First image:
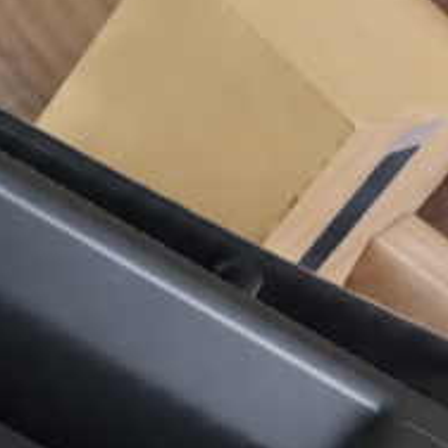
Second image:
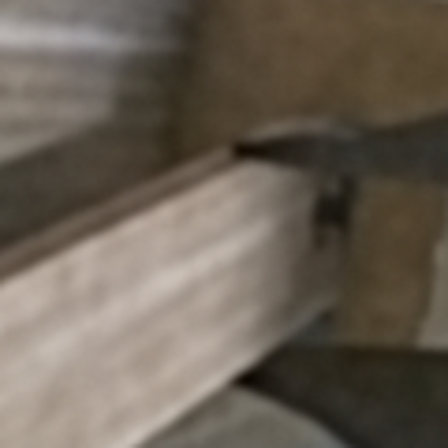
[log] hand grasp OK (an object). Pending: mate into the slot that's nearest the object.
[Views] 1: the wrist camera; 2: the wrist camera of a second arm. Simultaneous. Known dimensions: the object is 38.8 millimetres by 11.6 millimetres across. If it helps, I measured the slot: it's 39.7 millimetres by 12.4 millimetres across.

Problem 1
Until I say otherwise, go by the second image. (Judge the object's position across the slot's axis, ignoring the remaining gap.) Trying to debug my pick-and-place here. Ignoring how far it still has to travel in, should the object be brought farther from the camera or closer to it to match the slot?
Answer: Farther
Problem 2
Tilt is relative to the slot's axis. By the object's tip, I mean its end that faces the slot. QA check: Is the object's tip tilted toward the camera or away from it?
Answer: The tip is tilted 5° toward the camera.
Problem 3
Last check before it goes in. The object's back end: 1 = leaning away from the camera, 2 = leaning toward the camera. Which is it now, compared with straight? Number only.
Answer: 1
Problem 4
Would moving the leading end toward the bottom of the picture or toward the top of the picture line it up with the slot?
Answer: down
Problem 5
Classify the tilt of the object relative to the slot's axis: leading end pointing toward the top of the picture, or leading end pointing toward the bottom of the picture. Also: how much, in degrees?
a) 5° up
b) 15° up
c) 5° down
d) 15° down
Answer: a
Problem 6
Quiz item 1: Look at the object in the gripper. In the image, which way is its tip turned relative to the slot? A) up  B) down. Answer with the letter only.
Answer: A
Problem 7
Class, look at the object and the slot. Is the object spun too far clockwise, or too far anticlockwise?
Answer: anticlockwise
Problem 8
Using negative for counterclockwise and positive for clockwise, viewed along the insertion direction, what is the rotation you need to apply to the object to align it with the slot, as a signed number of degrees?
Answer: +10°
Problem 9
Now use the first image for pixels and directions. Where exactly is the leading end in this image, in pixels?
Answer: (329, 323)
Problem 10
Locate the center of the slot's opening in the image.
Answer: (319, 252)
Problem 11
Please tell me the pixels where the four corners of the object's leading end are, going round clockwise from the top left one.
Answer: (370, 234), (408, 206), (293, 401), (253, 436)
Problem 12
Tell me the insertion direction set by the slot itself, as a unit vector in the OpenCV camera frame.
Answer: [-0.71, -0.68, 0.21]
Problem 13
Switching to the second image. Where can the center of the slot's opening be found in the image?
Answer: (315, 234)
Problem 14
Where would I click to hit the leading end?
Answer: (314, 208)
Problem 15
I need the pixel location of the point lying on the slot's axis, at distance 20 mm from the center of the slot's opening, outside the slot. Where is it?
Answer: (286, 244)
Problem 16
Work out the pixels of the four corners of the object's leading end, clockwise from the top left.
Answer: (286, 117), (341, 115), (342, 299), (287, 301)
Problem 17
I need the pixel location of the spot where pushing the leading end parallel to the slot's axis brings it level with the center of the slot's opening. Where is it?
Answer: (325, 204)
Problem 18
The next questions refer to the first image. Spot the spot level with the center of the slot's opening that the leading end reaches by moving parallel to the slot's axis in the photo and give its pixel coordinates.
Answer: (291, 285)
